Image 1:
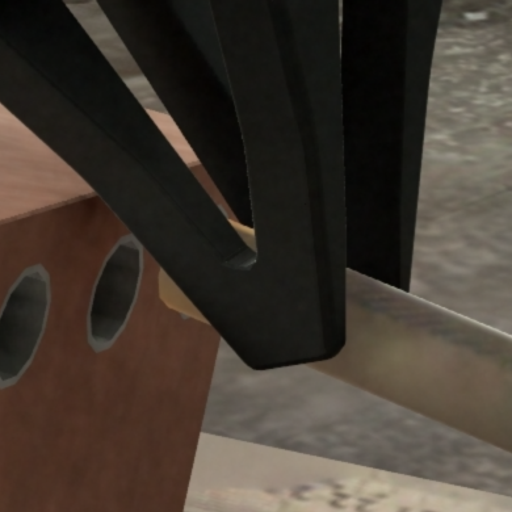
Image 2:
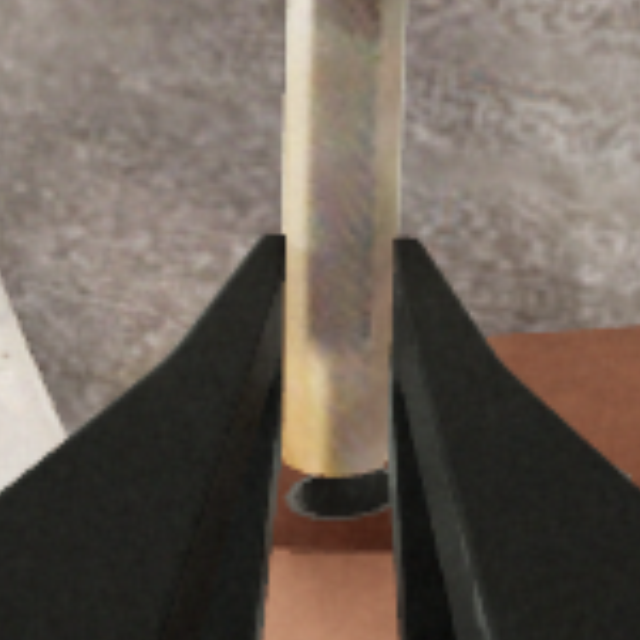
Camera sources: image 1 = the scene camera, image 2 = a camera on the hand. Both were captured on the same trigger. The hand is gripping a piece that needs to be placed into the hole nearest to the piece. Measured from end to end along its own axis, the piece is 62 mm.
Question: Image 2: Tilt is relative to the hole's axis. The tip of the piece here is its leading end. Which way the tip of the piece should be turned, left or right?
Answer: It should be turned to the right.
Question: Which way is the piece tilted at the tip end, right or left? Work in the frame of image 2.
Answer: Left
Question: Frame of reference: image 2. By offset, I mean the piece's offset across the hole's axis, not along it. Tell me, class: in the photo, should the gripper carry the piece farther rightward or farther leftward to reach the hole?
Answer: It should carry it farther rightward.
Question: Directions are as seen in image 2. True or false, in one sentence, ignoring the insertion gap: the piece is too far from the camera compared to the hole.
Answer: False, it is not too far from the camera.
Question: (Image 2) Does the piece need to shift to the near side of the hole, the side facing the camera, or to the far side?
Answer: far
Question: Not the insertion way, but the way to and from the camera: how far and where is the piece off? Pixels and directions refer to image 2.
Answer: 8.0 mm too close to the camera
